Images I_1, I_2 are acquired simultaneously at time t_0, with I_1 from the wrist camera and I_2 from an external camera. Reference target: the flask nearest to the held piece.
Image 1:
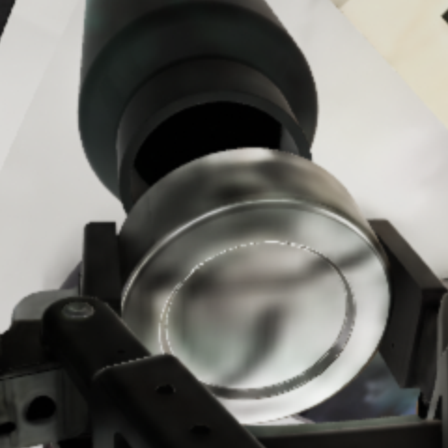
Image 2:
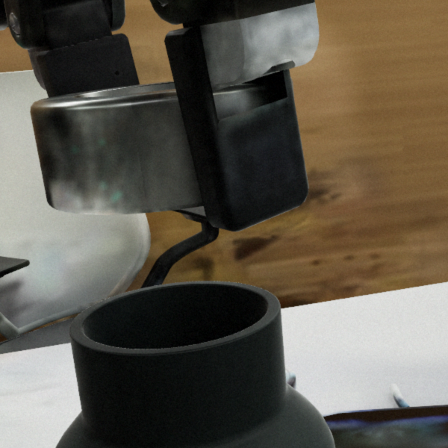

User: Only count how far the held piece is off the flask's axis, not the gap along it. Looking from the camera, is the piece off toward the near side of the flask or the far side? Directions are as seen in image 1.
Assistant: Far side
